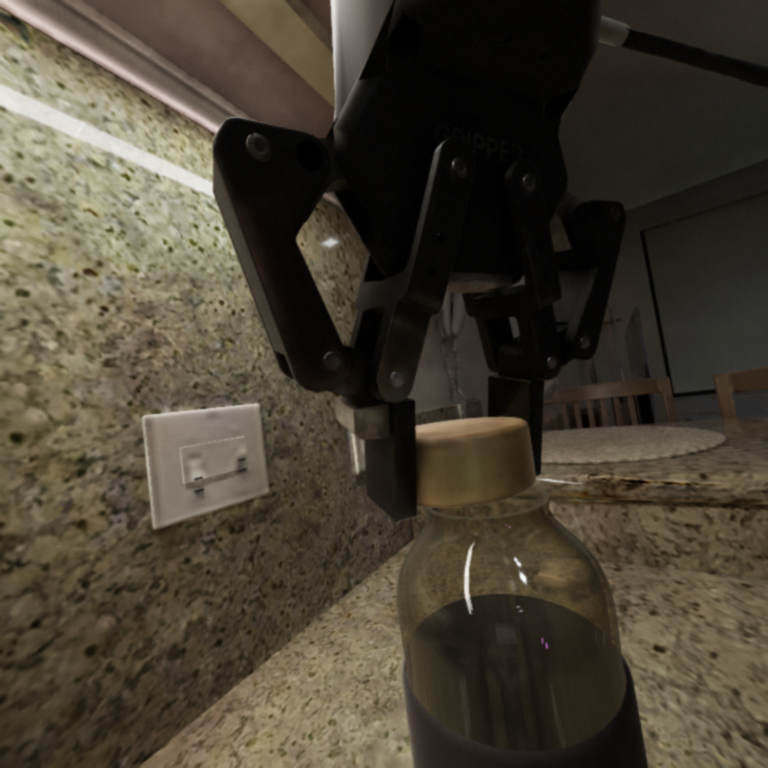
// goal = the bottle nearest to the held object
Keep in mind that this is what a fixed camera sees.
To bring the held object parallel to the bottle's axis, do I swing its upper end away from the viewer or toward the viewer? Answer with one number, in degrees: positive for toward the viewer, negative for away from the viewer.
-1

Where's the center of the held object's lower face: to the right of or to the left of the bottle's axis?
left

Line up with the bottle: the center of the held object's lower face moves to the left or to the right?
right

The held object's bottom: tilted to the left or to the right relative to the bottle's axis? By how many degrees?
left, 1°

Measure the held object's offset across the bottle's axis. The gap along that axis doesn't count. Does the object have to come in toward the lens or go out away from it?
in
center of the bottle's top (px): (483, 497)
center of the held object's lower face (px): (461, 485)
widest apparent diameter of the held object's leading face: 144 px
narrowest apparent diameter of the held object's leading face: 41 px
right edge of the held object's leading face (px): (535, 479)
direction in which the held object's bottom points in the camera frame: [0.13, 0.99, -0.03]
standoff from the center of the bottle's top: 3.3 mm
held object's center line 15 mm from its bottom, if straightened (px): (455, 443)
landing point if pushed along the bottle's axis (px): (462, 494)
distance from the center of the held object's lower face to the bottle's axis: 8.6 mm
